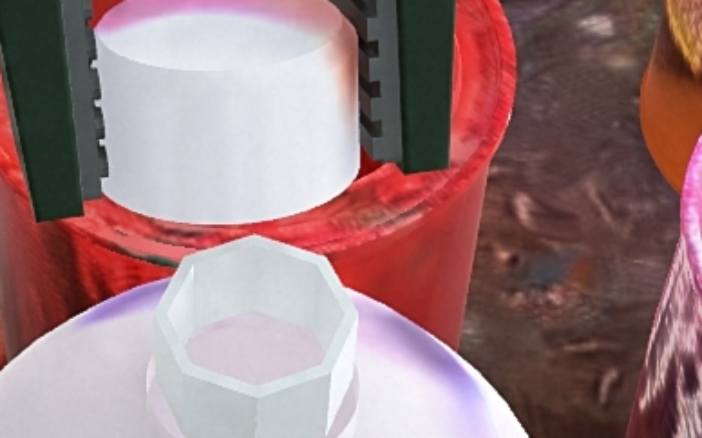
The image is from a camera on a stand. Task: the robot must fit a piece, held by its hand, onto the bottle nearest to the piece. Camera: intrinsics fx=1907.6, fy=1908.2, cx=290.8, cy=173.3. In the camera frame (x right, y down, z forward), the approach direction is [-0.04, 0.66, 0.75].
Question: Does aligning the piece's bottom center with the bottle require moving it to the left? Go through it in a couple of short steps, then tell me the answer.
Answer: Bottom at (226, 164), bottle at (255, 313)
Gap along the axis ≈ 19.3 mm
Pushed straight on, it lands at (225, 279)
Its miss has a component of 31.4 px to the left
Scale that way ≈ 8.99 px/mm
Offset = 31.4 / 8.99 = 3.5 mm
=> no
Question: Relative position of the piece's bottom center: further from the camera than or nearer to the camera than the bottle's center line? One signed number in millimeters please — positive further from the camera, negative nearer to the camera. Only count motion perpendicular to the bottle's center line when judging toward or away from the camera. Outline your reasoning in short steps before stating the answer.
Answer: Bottom at (226, 164), bottle at (255, 313)
Gap along the axis ≈ 19.3 mm
Pushed straight on, it lands at (225, 279)
Its miss has a component of 33.3 px further from the camera
Scale that way ≈ 7.1 px/mm
Offset = 33.3 / 7.1 = 4.7 mm
=> +4.7
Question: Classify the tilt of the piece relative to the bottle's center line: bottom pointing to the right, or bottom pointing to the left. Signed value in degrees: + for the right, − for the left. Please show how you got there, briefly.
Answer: Bottom at (226, 164)
10 mm back along its center line: (221, 76)
If it were straight, that would be at (227, 97)
The difference has a component of 6.8 px to the left
At about 9.87 px/mm, that's 6.8 / 9.87 = 0.7 mm
Its back end leans asin(0.7 / 10) = 4° that way, so its bottom points to the right
=> +4
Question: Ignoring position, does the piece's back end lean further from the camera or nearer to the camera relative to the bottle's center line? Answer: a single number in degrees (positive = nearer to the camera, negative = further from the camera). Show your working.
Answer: If it were straight, the piece would be seen about 42° from end-on
It's seen about 63° from end-on
Its back end leans 63 - 42 = 21° further from the camera, so its bottom points nearer to the camera
=> -21
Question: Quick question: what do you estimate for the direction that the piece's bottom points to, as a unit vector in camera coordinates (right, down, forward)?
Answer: [0.04, 0.89, 0.46]
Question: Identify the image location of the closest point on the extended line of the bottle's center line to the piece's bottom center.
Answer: (259, 198)
